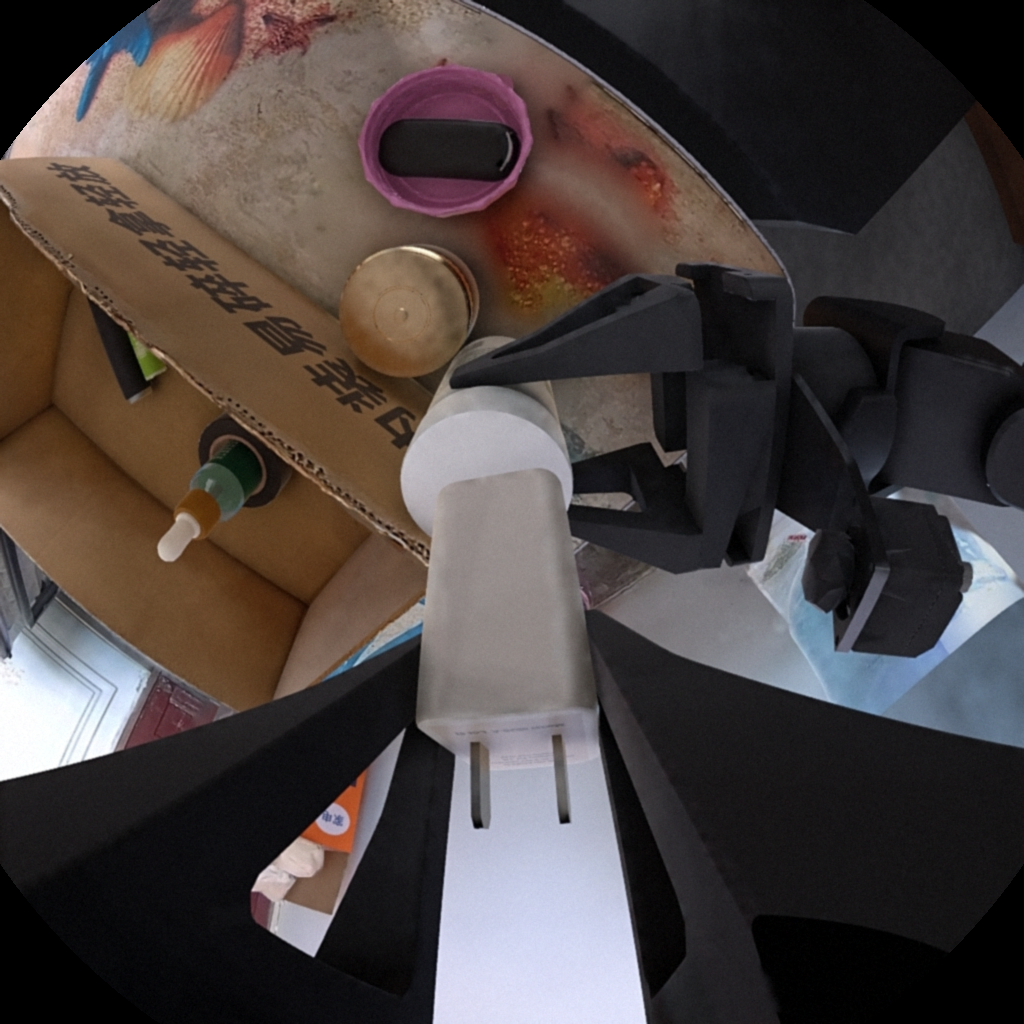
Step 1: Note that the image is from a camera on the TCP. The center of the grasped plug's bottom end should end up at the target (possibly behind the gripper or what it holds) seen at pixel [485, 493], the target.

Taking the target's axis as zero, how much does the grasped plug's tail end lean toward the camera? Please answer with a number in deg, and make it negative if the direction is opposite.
-9

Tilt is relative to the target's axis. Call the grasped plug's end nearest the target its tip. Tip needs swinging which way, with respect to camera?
Away from the camera.

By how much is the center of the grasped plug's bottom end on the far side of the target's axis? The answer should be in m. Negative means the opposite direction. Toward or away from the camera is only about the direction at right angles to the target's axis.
-0.0066

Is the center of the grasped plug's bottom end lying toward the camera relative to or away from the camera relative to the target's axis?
toward

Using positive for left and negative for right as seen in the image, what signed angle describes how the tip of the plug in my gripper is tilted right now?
3°

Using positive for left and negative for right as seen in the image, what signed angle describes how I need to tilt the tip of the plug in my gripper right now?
-3°

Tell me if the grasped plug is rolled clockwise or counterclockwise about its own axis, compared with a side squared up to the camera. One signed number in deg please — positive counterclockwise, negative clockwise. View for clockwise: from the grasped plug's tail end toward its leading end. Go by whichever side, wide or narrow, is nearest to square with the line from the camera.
9

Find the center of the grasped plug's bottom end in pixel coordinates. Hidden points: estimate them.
(511, 536)

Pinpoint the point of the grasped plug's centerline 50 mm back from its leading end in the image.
(523, 759)

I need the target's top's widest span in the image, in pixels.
171 px

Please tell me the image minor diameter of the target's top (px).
143 px

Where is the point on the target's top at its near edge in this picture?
(489, 412)

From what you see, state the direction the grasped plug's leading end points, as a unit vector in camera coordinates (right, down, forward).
[-0.04, -0.71, 0.71]

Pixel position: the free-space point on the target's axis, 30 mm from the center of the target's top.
(478, 564)

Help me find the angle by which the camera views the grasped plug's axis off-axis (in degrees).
48 deg

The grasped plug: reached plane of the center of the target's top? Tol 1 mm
no

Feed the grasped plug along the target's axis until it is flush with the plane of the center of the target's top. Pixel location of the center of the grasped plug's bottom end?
(512, 475)

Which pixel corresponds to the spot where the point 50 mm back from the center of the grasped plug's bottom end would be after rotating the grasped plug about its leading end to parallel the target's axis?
(509, 745)
